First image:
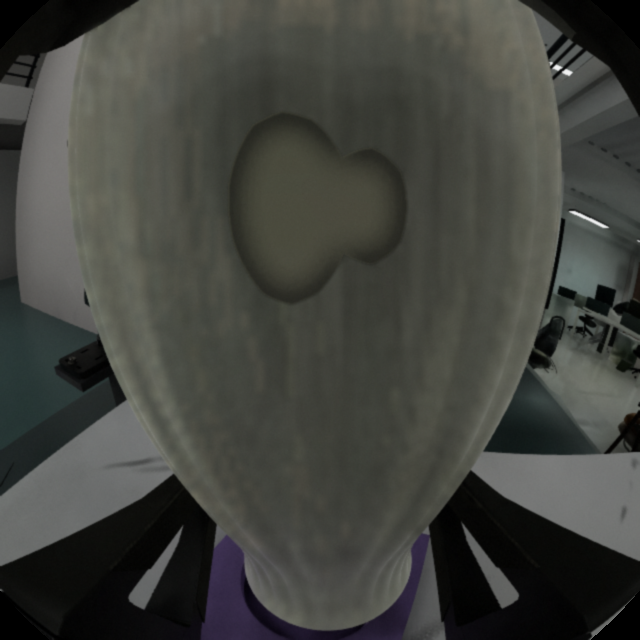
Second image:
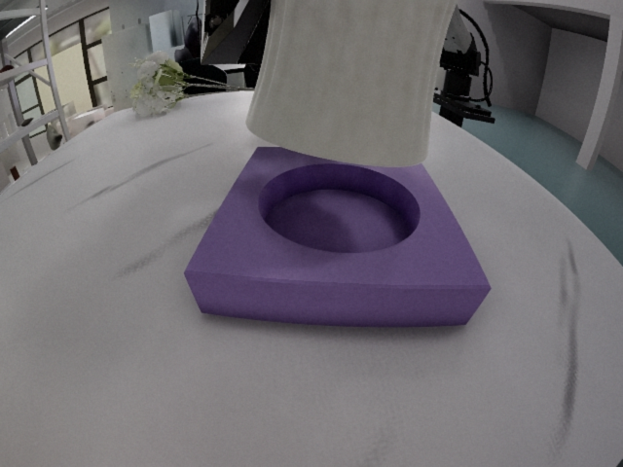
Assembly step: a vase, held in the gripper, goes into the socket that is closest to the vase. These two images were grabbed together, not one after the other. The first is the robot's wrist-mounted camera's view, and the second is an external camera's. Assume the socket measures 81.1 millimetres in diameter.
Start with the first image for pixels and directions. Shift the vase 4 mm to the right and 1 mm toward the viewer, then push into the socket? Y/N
No. That move goes the wrong way. Tilt the vase's top 7 degrees to the right, pivoting on its leading end. Move the vase 4 mm to the left and 1 mm toward the viewer. Then guide it straight in.
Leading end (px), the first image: (327, 556)
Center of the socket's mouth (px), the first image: (313, 579)
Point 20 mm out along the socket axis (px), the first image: (316, 567)
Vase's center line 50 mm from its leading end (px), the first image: (326, 502)
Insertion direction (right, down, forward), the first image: [-0.09, 0.94, 0.33]
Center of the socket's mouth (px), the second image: (340, 197)
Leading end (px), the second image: (338, 130)
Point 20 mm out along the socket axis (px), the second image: (343, 160)
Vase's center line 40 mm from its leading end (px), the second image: (354, 40)
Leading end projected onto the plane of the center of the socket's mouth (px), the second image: (333, 198)
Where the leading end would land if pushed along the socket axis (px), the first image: (320, 578)
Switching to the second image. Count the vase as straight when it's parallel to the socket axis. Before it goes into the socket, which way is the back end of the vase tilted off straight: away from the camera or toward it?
The back end is tilted 3° away from the camera.
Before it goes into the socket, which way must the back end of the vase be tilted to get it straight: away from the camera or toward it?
The back end must be tilted 3° toward the camera.
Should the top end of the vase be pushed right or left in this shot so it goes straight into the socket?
Left.
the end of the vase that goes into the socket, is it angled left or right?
left
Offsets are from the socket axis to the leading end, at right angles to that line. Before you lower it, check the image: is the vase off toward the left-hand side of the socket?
Yes
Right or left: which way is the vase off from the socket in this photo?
It's off to the left.
